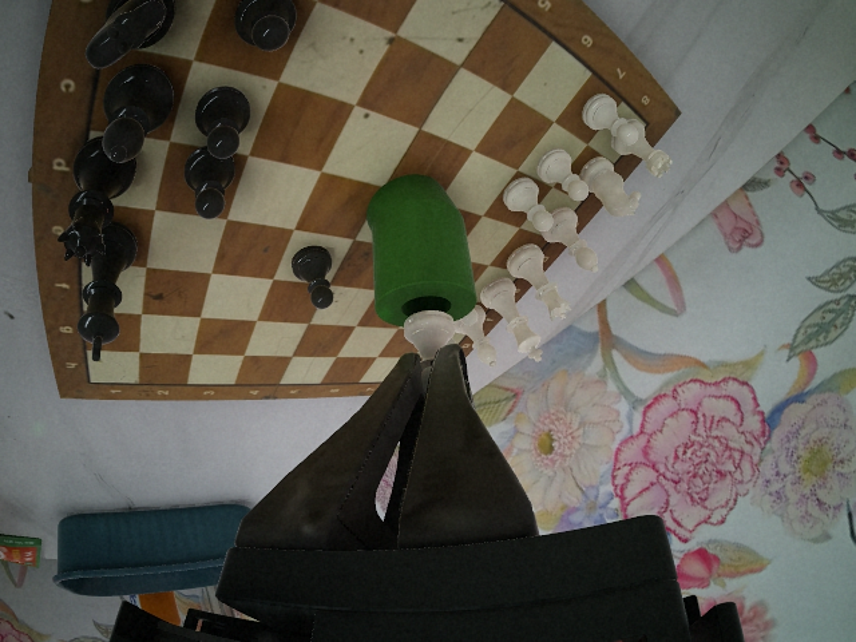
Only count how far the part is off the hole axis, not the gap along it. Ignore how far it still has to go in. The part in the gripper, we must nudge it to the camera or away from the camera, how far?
Away from the camera, 4 mm.
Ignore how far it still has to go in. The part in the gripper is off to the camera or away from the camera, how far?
To the camera, 4 mm.
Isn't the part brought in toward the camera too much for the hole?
Yes
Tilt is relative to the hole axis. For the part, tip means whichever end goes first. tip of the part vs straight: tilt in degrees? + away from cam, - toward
+6°
